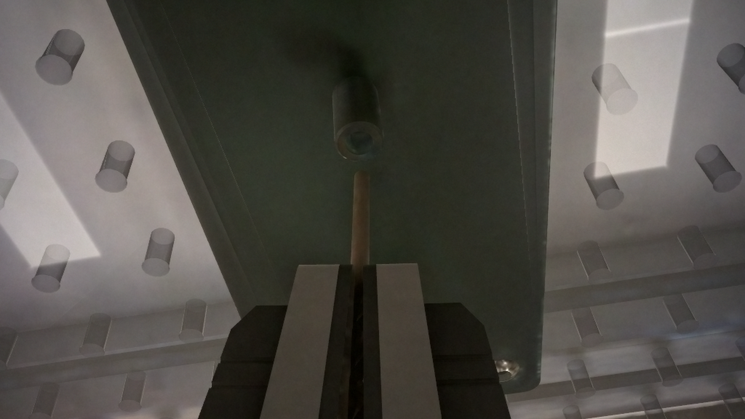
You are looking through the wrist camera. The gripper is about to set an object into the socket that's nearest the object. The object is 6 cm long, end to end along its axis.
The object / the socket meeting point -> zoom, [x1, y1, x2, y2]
[240, 100, 460, 320]
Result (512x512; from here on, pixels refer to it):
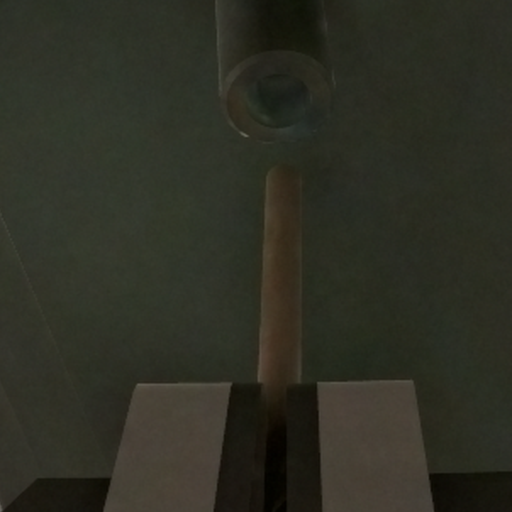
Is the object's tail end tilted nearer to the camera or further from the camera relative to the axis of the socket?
Nearer
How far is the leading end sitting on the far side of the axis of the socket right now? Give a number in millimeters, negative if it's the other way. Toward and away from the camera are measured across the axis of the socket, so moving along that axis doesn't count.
+5
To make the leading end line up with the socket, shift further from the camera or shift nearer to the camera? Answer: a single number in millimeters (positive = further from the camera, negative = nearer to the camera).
-5
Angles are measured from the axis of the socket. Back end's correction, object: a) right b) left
a
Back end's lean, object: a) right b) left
b
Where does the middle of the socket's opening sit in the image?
(278, 101)
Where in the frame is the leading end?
(284, 177)
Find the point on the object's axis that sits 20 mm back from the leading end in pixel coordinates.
(279, 353)
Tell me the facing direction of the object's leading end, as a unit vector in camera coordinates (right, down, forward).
[0.00, -0.57, 0.82]
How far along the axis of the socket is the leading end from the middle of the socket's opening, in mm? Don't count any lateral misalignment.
2 mm
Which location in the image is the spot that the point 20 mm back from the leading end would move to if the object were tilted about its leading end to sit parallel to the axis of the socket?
(303, 384)
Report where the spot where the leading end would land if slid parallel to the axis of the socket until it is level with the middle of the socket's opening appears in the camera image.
(282, 159)
